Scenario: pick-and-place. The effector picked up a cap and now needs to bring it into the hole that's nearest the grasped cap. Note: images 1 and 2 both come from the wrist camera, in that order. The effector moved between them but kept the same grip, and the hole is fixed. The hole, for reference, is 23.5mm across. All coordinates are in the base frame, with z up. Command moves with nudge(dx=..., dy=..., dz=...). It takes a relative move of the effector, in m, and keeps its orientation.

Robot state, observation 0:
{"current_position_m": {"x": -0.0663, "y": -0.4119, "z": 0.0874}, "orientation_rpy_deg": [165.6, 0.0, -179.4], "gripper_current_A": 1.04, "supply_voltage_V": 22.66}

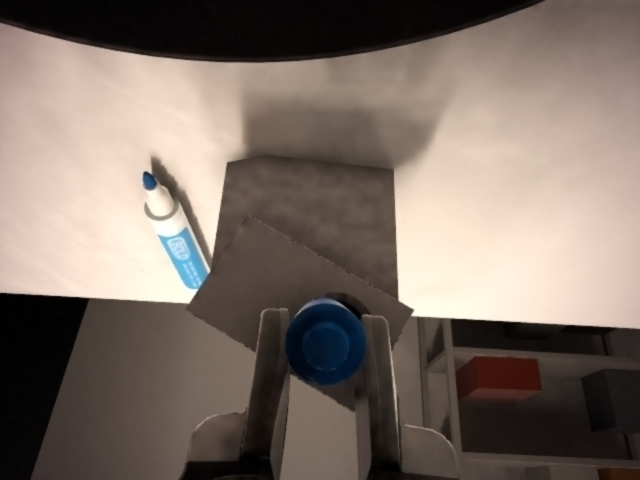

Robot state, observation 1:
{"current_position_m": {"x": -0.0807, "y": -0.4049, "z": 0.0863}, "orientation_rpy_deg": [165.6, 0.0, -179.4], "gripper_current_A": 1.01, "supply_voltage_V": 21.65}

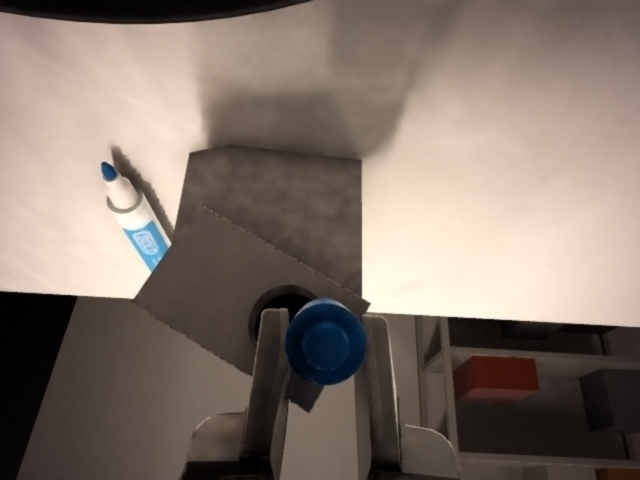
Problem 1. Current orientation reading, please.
[165.6, 0.0, -179.4]
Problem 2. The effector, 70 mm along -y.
nudge(dx=0.0000, dy=-0.0700, dz=0.0000)
